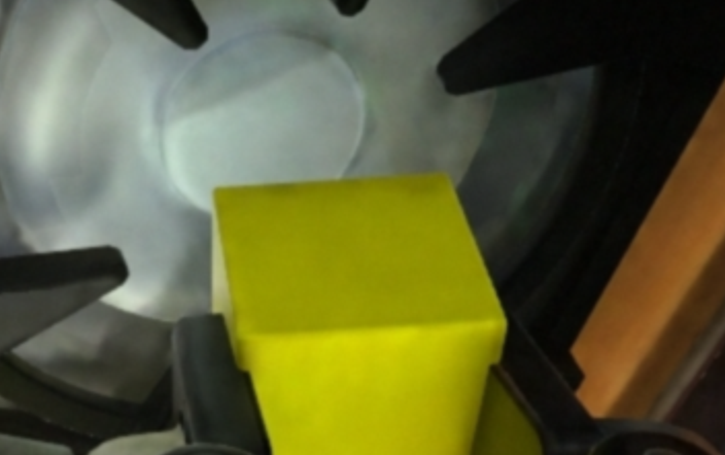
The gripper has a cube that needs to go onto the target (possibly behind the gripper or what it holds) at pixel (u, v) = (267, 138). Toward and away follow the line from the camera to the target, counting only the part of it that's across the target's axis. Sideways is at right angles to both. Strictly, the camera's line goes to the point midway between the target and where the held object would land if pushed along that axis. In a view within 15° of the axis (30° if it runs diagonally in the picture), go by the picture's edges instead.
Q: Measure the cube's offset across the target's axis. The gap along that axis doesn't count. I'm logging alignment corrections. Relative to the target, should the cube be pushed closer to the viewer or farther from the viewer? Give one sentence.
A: It should be pushed closer to the viewer.
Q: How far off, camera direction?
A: 1.3 mm too far from the camera.
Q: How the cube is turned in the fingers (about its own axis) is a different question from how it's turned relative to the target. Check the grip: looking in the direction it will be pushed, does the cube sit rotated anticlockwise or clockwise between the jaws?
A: It sits rotated anticlockwise between the jaws.
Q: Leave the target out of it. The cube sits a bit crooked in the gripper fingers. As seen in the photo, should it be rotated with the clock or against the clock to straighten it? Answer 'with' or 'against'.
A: with
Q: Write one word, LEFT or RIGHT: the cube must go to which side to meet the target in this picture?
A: RIGHT
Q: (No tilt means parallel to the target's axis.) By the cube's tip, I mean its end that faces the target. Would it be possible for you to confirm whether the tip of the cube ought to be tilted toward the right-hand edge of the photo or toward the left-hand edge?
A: It ought to be tilted toward the left-hand edge.
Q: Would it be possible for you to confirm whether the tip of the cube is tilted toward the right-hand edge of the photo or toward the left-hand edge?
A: It is tilted toward the right-hand edge.
